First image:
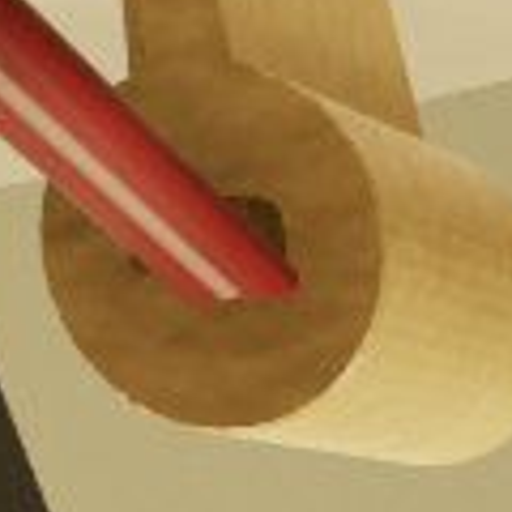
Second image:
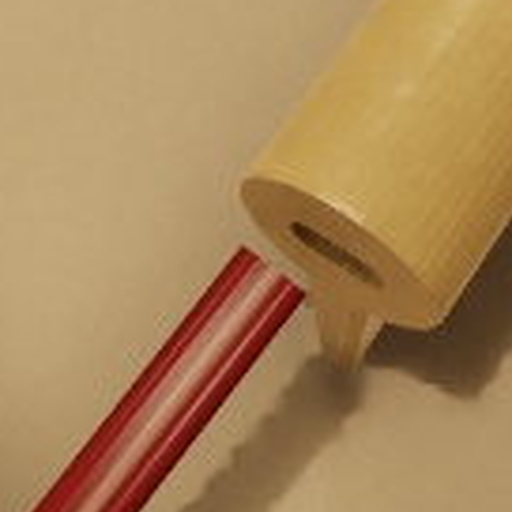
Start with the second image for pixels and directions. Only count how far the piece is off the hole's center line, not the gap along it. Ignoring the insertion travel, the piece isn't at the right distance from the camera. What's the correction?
Move it farther from the camera.

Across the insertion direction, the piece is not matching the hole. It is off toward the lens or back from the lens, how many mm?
Toward the lens, 2.0 mm.

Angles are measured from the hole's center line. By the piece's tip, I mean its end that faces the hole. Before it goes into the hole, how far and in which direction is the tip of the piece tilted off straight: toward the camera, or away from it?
10° toward the camera

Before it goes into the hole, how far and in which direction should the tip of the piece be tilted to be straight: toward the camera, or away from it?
10° away from the camera

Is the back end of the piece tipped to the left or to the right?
left

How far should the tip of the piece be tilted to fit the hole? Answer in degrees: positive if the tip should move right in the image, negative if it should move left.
-2°

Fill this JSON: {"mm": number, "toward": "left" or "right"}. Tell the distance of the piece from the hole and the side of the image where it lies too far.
{"mm": 3.1, "toward": "left"}
